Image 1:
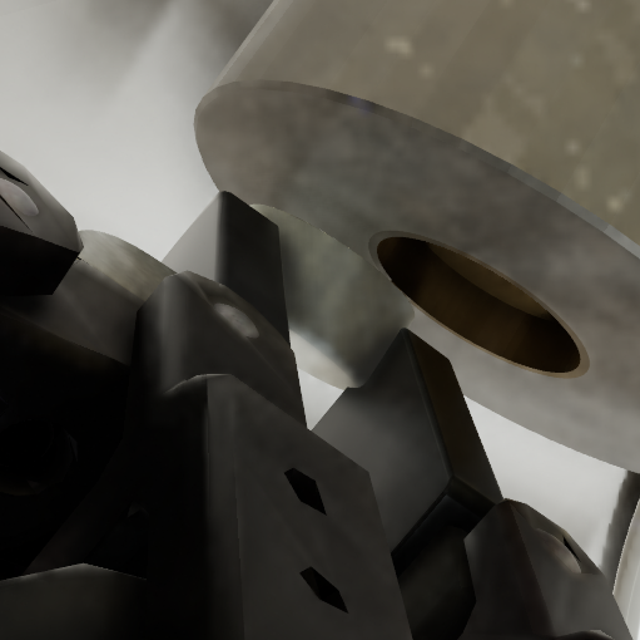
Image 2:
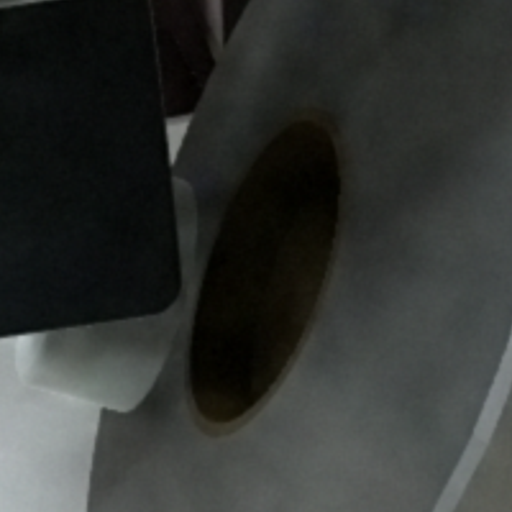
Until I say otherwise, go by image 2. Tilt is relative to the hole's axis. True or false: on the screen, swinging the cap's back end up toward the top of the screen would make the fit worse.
False
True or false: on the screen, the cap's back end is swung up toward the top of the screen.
False
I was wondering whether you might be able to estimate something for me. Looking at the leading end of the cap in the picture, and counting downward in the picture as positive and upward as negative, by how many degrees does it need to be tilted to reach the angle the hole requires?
+3°
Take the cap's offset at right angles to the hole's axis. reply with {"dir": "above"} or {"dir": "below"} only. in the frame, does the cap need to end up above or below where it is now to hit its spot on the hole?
{"dir": "above"}
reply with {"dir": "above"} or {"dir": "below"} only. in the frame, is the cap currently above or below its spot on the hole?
{"dir": "below"}
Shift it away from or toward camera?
Toward
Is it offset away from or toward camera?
Away
